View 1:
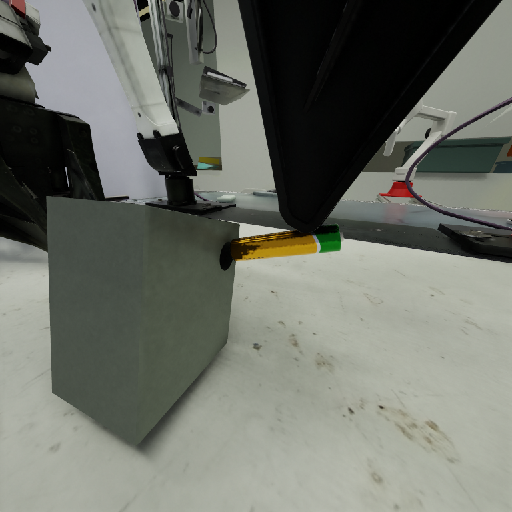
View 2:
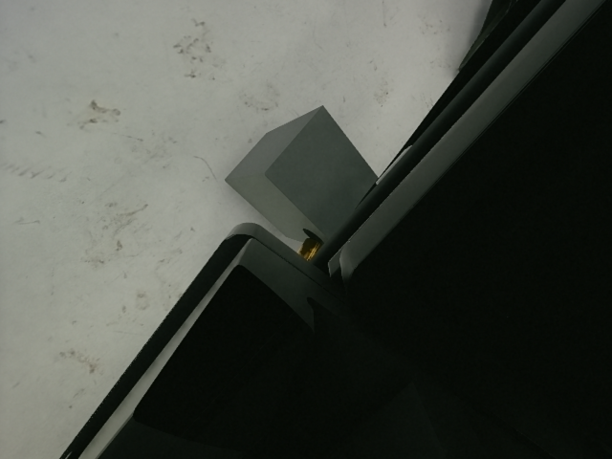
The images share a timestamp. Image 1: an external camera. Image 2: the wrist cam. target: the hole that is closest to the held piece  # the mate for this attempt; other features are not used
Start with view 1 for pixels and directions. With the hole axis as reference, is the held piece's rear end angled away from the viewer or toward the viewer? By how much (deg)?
4° toward
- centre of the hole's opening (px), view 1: (227, 256)
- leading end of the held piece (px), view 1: (234, 250)
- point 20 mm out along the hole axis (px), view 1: (270, 263)
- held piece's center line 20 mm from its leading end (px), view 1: (278, 244)
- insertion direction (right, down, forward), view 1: [-0.94, -0.16, 0.30]
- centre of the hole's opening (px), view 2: (313, 237)
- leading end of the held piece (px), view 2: (315, 244)
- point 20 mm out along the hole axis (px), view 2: (288, 270)
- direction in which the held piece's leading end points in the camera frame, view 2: [0.47, -0.75, 0.46]
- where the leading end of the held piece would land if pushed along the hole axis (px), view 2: (318, 239)
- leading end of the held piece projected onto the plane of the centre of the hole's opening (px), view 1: (229, 249)
